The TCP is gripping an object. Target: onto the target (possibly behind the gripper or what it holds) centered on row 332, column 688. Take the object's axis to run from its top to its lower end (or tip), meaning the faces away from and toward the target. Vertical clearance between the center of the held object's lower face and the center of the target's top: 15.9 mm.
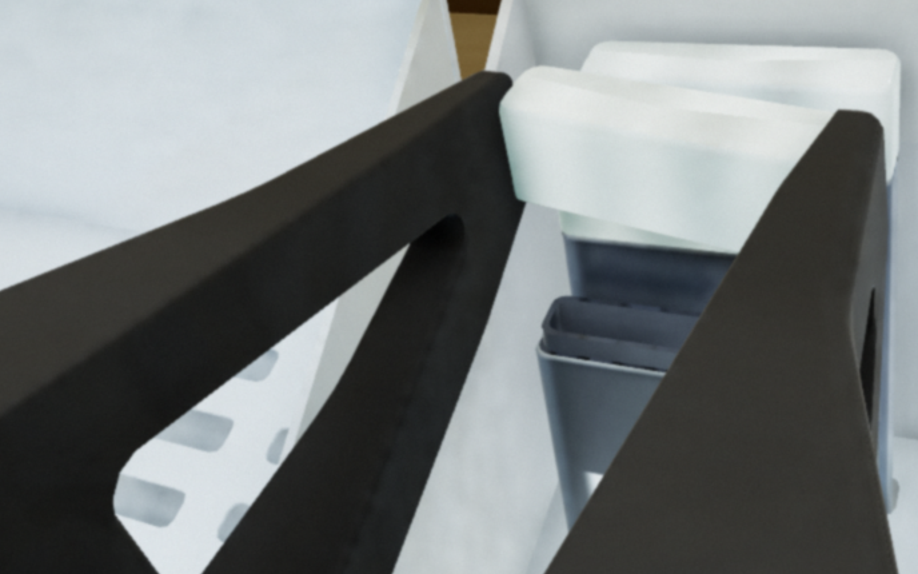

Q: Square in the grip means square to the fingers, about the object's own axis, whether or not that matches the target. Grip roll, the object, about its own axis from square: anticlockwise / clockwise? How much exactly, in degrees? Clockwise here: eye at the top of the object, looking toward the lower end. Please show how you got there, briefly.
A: Across its lower end, its midline runs from (528, 177) to (838, 246)
Square in the fingers, that would run from (521, 186) to (844, 235)
So it's rolled about 6° clockwise
=> Clockwise, 6°
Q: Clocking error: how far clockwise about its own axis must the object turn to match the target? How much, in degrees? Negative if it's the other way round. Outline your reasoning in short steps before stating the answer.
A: Across its lower end, its midline runs from (528, 177) to (838, 246)
Matched to the target, that would run from (515, 195) to (848, 224)
So it's rolled about 12° clockwise
=> -12
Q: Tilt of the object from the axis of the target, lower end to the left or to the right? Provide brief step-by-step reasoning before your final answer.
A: Lower end at (671, 209)
10 mm back along its center line: (661, 124)
If it were straight, that would be at (664, 122)
The difference has a component of 3.1 px to the left
At about 11.21 px/mm, that's 3.1 / 11.21 = 0.3 mm
Its top leans asin(0.3 / 10) = 2° that way, so its lower end points to the right
=> Right
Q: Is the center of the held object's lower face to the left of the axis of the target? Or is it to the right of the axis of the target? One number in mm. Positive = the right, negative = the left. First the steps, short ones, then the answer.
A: Lower end at (671, 209), target at (688, 332)
Gap along the axis ≈ 15.9 mm
Pushed straight on, it lands at (682, 331)
Its miss has a component of 5.6 px to the left
Scale that way ≈ 10.08 px/mm
Offset = 5.6 / 10.08 = 0.6 mm
=> -0.6
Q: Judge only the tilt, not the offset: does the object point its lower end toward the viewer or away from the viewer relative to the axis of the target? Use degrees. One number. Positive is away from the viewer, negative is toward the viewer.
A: 1
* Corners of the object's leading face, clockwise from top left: (548, 155), (855, 219), (820, 274), (508, 200)
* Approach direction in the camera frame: [0.22, 0.81, 0.55]
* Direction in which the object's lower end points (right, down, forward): [0.25, 0.79, 0.55]
